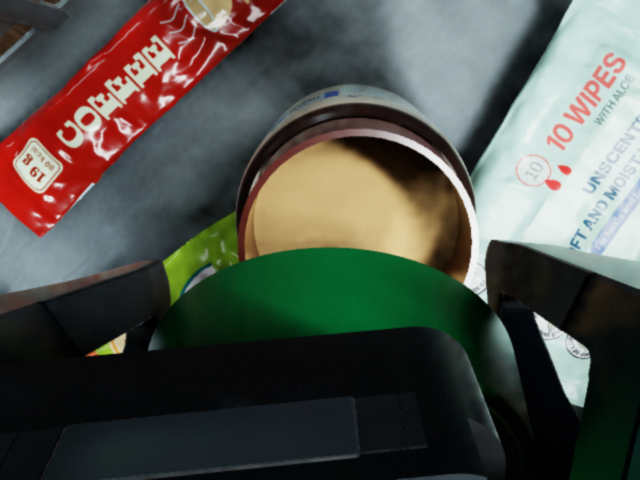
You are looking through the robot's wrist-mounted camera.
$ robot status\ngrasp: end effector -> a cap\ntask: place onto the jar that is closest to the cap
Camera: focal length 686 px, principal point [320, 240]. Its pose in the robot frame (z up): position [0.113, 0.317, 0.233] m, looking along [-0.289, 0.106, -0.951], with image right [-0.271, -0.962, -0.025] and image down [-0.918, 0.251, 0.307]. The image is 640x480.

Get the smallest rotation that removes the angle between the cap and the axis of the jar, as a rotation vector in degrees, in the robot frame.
[6, 21, 0]
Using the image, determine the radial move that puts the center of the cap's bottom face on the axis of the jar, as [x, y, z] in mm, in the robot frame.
[8.7, -8.9, 0.0]
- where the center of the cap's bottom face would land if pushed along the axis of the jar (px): [332, 290]
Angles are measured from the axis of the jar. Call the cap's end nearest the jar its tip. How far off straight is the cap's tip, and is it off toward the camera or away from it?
22.0°, toward the camera
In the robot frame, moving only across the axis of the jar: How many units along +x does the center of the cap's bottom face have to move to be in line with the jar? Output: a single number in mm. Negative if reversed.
8.7
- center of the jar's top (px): [357, 249]
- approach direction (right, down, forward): [0.02, -0.31, 0.95]
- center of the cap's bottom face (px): [330, 384]
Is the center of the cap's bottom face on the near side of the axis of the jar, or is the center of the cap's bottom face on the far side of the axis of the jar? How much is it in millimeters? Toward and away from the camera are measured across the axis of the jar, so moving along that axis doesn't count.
far side, 10.5 mm
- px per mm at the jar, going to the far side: 3.9
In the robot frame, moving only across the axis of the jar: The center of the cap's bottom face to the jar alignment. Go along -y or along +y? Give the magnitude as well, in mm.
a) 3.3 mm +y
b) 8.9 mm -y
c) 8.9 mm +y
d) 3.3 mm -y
b
